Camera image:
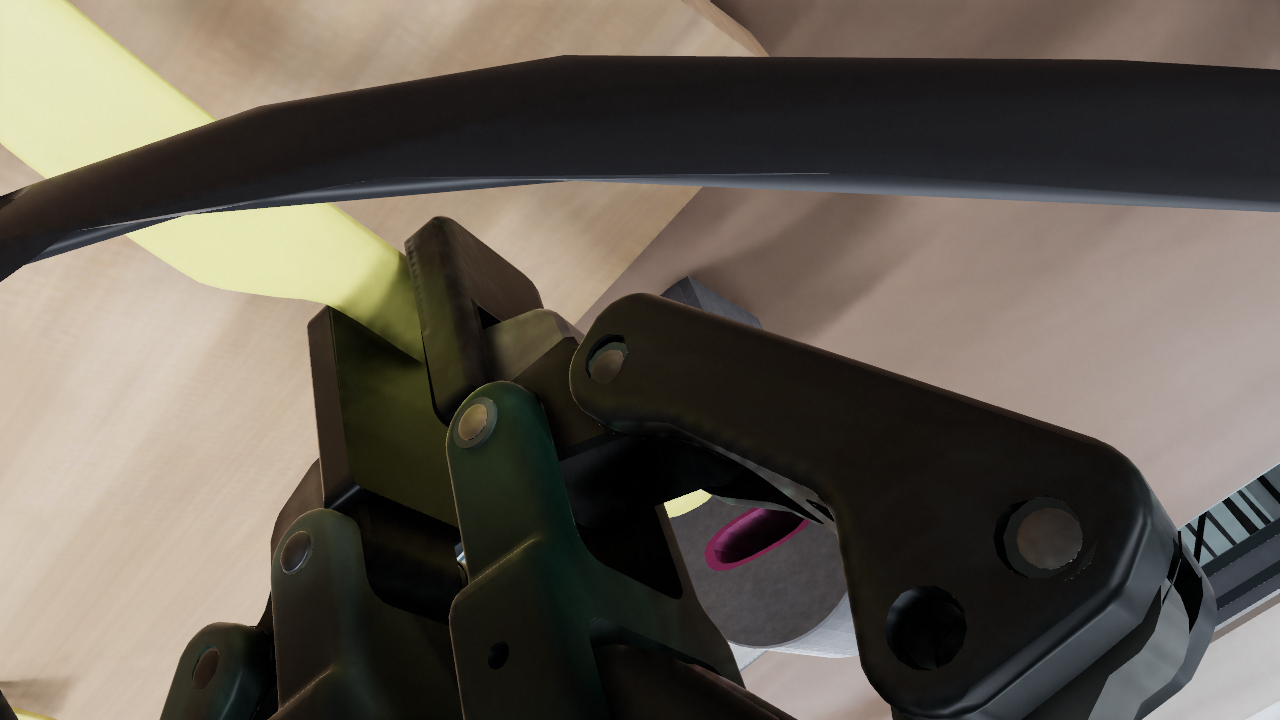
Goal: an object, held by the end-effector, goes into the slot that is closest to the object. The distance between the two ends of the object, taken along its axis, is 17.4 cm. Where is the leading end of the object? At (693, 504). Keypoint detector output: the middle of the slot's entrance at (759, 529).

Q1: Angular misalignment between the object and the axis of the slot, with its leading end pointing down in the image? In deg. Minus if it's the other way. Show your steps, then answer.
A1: Leading end at (693, 504)
50 mm back along its center line: (548, 401)
If it were straight, that would be at (529, 454)
The difference has a component of 56.7 px up in the image
At about 5.78 px/mm, that's 56.7 / 5.78 = 9.8 mm
Its rear end leans asin(9.8 / 50) = 11° that way, so its leading end points down in the image
Final answer: +11
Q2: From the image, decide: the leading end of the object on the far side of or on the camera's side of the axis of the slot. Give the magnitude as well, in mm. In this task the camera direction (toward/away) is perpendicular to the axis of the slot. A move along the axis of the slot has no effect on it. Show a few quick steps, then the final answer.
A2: Leading end at (693, 504), slot at (759, 529)
Gap along the axis ≈ 22.2 mm
Pushed straight in, it lands at (749, 520)
Its miss has a component of 12.6 px away from the camera
Scale that way ≈ 3.79 px/mm
Offset = 12.6 / 3.79 = 3.3 mm
Final answer: far side, 3.3 mm
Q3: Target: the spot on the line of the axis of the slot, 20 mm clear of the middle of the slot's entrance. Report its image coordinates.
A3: (710, 515)
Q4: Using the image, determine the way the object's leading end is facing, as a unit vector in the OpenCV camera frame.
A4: [0.55, 0.46, 0.70]
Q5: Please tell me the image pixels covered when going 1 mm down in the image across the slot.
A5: 4.5
